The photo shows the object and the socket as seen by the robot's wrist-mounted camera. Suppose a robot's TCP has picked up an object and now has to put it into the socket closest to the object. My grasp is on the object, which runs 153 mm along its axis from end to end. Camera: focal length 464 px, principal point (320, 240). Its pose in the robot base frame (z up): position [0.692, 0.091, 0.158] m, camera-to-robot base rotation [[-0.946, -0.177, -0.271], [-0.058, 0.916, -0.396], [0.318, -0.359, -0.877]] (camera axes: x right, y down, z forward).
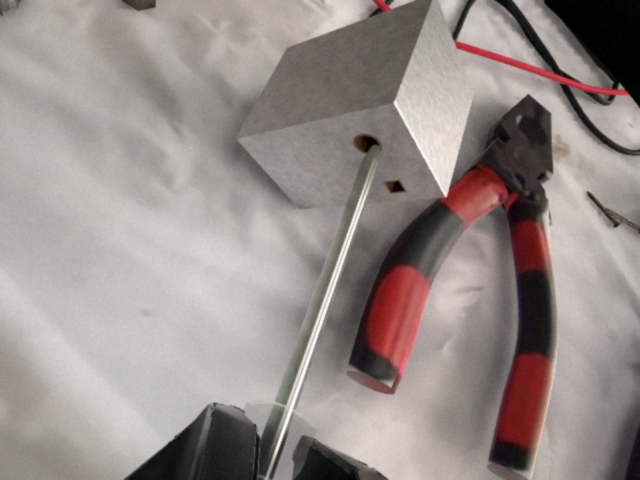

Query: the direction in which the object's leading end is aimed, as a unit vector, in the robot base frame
[-0.28, -0.96, -0.01]
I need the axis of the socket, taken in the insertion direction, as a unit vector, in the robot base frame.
[-0.29, -0.96, 0.00]
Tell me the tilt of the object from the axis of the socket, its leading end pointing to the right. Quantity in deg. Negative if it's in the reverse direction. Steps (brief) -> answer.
Leading end at (375, 147)
50 mm back along its center line: (321, 302)
If it were straight, that would be at (317, 301)
The difference has a component of 3.5 px to the right
At about 4.22 px/mm, that's 3.5 / 4.22 = 0.8 mm
Its rear end leans asin(0.8 / 50) = 1° that way, so its leading end points to the left
Answer: -1
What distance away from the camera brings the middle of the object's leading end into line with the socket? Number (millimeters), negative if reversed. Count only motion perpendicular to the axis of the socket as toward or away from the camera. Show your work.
Leading end at (375, 147), socket at (367, 144)
Gap along the axis ≈ 2.4 mm
Pushed straight in, it lands at (378, 141)
Its miss has a component of 6.5 px nearer to the camera
Scale that way ≈ 2.29 px/mm
Offset = 6.5 / 2.29 = 2.8 mm
Answer: 2.8
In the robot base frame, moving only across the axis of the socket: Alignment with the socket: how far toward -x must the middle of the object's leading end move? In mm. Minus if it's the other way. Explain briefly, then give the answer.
Move to the right ≈ -2.6 mm, along [-0.94, 0.29, 0.20]
Move further from the camera ≈ 2.8 mm, along [-0.19, 0.06, -0.98]
x: -2.6 × -0.94 + 2.8 × -0.19 = 1.9 mm
Answer: -1.9
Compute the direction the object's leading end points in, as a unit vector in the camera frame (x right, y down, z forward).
[0.31, -0.83, 0.46]
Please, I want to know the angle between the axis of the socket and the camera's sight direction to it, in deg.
50
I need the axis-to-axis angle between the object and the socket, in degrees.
1
